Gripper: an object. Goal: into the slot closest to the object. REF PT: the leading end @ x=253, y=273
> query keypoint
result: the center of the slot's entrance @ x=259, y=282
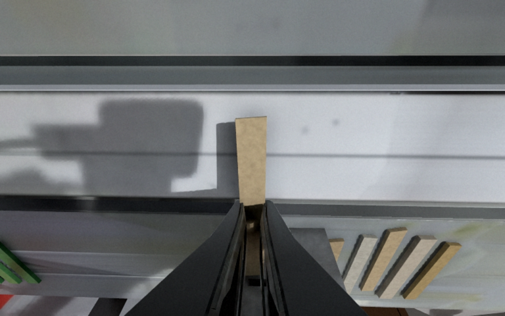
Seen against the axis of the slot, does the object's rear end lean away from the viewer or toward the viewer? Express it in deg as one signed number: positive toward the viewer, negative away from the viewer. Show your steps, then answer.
If it were straight, the object would be seen about 27° from end-on
It's seen about 38° from end-on
Its rear end leans 38 - 27 = 11° away from the viewer, so its leading end points toward the viewer
=> -11
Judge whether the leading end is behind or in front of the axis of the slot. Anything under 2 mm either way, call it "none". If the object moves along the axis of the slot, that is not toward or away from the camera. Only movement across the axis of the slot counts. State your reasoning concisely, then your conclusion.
Leading end at x=253, y=273, slot at x=259, y=282
Gap along the axis ≈ 2.6 mm
Pushed straight in, it lands at x=253, y=275
Its miss has a component of 6.6 px away from the viewer
Scale that way ≈ 1.82 px/mm
Offset = 6.6 / 1.82 = 3.6 mm
=> behind
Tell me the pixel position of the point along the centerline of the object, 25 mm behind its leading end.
x=252, y=240
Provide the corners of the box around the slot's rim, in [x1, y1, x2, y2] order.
[248, 278, 270, 286]
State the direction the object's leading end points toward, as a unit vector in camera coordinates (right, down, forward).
[0.02, 0.93, 0.36]
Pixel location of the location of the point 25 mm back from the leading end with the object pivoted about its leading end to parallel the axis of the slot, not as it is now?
x=253, y=247
